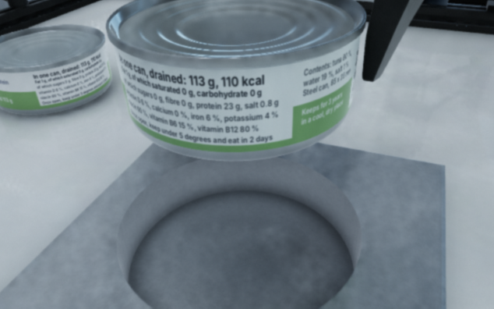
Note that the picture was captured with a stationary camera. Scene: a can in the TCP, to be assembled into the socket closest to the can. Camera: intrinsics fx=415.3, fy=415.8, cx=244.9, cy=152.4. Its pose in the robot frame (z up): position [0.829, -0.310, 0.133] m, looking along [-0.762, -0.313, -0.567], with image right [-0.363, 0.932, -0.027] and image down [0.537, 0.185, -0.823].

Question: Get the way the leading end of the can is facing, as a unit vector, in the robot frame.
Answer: [0.00, 0.00, -1.00]

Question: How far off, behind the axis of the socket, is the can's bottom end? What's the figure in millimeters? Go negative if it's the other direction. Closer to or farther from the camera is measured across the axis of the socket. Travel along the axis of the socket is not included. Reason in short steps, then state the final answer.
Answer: Leading end at (240, 102), socket at (238, 221)
Gap along the axis ≈ 29.8 mm
Pushed straight in, it lands at (242, 165)
Its miss has a component of 55.7 px away from the viewer
Scale that way ≈ 1.64 px/mm
Offset = 55.7 / 1.64 = 34.0 mm
Answer: 34.0

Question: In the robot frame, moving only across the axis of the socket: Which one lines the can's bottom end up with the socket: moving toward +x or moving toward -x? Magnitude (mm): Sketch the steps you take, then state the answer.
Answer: Move to the right ≈ -2.3 mm, along [-0.40, 0.92, 0.00]
Move away from the viewer ≈ -34.0 mm, along [-0.92, -0.40, 0.00]
x: -2.3 × -0.4 + -34.0 × -0.92 = 32.2 mm
Answer: 32.2 mm +x

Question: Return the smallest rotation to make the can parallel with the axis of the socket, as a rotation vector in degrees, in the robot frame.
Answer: [0, 0, 0]

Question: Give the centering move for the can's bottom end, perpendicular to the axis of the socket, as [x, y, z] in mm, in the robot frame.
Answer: [32.1, 11.4, 0.0]

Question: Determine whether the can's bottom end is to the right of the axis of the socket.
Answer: yes

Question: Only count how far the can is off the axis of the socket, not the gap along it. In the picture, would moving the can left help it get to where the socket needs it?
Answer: Yes
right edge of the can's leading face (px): (344, 98)
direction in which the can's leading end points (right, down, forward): [0.03, 0.82, 0.57]
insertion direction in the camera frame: [0.03, 0.82, 0.57]
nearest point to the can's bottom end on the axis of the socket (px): (235, 153)
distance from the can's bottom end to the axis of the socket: 34.1 mm
